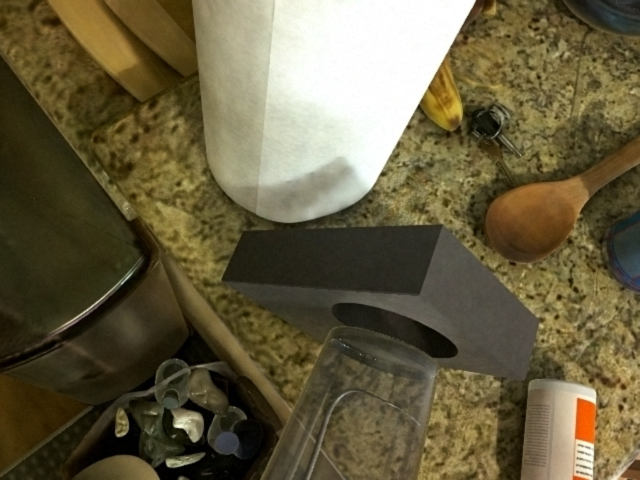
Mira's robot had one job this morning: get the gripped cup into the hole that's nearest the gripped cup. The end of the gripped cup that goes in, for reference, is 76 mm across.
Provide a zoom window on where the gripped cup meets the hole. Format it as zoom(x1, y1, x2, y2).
zoom(250, 190, 540, 480)
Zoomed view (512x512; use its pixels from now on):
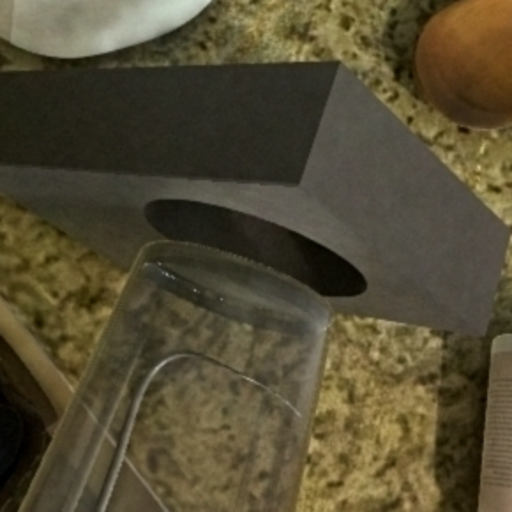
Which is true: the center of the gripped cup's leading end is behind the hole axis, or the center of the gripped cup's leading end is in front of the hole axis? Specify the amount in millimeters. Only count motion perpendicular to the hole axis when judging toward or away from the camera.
Unclear from this view: probably between 3.0 mm behind and 13.0 mm behind. I'd look again from closer, or from another side.
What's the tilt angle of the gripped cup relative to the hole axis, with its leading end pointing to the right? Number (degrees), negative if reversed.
-1
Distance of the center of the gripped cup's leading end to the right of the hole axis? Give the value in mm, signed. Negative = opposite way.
-1.6
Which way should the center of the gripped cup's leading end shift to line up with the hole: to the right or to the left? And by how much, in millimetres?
1.6 mm right
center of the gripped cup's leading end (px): [237, 278]
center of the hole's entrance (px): [252, 250]
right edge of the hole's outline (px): [365, 290]
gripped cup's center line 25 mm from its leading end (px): [215, 346]
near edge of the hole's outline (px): [263, 219]
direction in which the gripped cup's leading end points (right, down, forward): [0.34, -0.88, 0.34]
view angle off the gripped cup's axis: 77°
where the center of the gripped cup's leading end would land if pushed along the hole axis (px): [246, 251]
